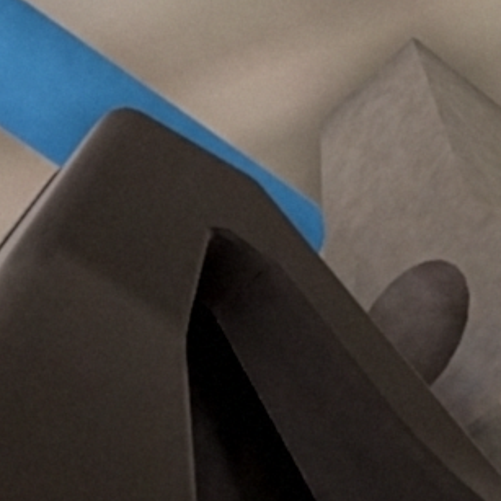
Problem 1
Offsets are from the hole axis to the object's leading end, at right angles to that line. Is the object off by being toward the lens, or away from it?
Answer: Away from the lens, 8.4 mm.

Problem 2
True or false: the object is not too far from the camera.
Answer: False
